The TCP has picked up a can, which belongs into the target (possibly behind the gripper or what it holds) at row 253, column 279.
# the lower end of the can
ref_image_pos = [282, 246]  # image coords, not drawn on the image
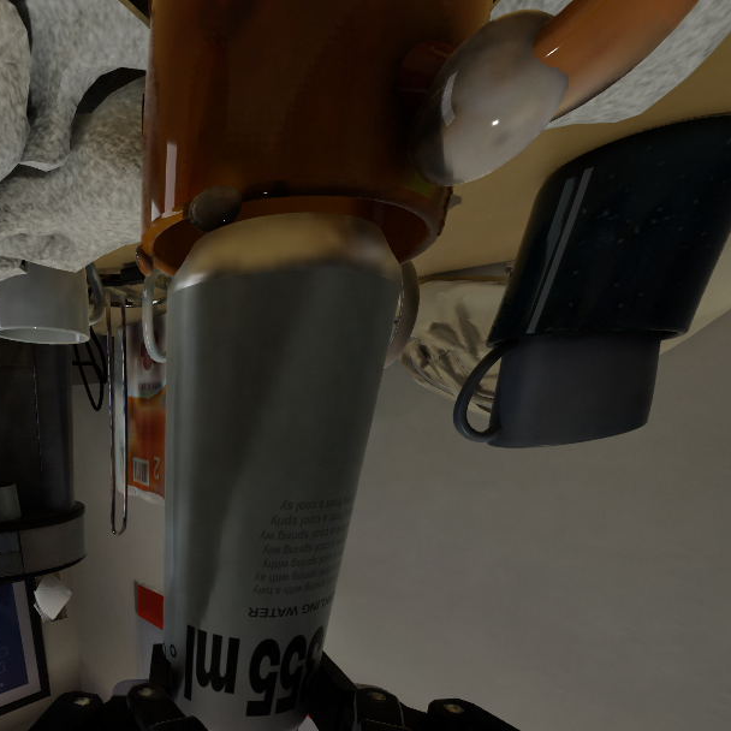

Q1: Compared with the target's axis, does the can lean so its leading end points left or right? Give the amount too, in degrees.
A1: left, 1°
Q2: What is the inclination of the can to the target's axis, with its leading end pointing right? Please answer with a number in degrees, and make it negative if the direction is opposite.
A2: -1
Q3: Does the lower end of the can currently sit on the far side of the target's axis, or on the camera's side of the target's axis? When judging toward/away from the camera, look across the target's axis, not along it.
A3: camera's side
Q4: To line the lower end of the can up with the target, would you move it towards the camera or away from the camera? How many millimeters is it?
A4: away, 31.4 mm
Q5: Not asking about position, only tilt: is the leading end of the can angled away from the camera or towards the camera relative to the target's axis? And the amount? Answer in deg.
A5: towards, 1°
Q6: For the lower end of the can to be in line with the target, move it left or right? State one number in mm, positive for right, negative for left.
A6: -0.6
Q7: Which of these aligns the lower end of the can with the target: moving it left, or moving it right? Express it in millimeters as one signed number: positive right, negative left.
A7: -0.6
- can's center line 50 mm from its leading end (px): [259, 458]
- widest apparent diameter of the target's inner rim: 274 px
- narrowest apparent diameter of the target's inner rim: 90 px
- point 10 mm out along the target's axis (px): [275, 293]
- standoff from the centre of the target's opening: 6.8 mm
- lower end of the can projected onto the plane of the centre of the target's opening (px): [286, 210]
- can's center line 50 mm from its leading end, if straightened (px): [257, 458]
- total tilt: 1°
